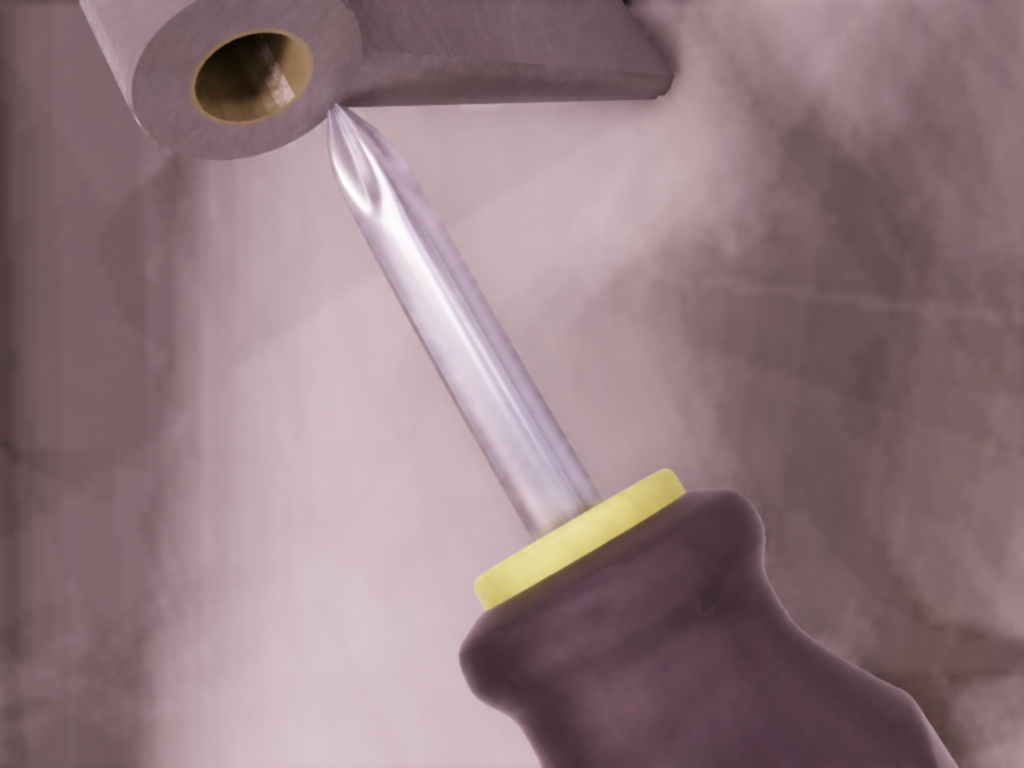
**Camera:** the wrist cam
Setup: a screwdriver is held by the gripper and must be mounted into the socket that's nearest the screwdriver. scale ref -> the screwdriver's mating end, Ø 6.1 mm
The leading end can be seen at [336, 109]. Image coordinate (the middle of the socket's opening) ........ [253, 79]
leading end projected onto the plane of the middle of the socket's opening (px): [332, 102]
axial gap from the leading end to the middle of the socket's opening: 0.8 mm
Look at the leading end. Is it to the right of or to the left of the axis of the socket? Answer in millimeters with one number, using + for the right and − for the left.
4.6
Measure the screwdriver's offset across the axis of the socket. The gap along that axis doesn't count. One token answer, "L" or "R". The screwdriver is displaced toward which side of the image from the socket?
R
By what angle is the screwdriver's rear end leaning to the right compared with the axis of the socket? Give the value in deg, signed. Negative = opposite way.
0
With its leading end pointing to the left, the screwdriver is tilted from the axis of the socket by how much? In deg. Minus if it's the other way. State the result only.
0
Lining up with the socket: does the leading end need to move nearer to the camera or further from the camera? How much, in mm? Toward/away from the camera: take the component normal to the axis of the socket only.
nearer, 6.6 mm
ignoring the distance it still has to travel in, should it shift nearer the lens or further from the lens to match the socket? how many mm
nearer the lens, 6.6 mm
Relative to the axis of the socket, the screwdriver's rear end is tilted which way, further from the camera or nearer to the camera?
further
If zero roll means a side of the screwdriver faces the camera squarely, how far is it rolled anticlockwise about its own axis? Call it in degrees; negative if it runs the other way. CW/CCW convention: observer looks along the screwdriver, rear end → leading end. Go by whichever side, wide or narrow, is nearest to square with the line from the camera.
27
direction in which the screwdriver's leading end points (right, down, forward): [-0.48, -0.85, 0.19]
